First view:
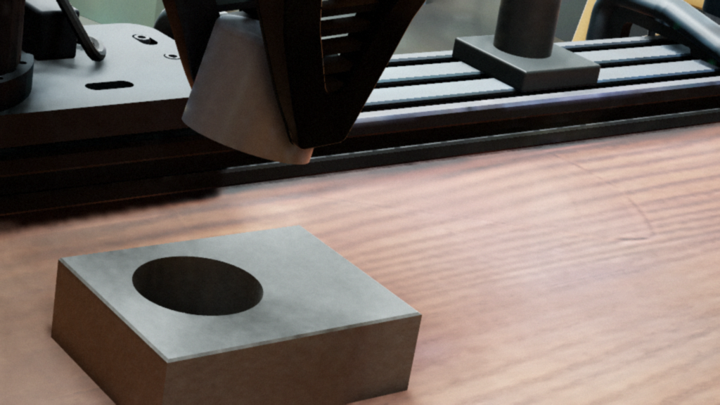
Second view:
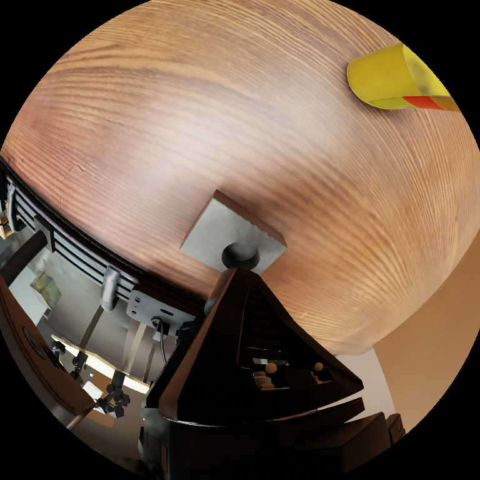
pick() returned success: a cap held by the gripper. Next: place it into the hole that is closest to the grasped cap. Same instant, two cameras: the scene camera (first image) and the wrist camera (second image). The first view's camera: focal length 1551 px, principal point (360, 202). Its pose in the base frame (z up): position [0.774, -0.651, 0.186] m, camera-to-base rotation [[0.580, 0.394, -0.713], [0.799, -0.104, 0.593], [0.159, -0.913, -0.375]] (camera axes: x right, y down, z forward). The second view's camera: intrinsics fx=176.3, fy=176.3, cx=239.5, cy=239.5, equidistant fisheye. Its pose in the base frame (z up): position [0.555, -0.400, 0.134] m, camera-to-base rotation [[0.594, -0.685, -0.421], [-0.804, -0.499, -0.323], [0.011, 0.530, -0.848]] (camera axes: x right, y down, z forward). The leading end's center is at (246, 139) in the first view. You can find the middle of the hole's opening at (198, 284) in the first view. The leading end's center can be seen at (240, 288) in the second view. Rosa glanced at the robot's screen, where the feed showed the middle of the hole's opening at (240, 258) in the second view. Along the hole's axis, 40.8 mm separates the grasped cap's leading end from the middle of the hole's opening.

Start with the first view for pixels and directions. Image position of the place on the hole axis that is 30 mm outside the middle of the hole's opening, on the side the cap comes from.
(212, 174)
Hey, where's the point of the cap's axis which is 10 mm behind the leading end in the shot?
(259, 100)
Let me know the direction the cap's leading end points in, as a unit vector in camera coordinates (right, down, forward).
[-0.33, 0.92, 0.20]
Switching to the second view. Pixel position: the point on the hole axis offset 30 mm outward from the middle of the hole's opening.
(241, 283)
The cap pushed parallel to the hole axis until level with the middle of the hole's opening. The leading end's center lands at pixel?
(240, 251)
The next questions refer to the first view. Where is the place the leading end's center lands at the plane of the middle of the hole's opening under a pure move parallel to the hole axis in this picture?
(224, 291)
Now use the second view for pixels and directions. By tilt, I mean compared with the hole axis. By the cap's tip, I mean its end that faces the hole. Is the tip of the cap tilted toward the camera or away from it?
away
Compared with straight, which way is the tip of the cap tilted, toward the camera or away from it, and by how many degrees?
Away from the camera, 8°
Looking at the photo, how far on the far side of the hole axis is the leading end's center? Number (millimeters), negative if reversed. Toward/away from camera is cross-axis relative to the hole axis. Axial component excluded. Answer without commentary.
-6.9
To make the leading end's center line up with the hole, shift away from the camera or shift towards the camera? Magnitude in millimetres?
6.9 mm away
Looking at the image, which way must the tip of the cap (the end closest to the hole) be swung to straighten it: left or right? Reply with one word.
left
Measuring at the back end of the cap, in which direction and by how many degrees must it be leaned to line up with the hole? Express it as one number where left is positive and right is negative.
-12°
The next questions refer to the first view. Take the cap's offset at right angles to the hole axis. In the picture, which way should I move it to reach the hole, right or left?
left
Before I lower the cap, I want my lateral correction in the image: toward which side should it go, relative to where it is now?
The left.
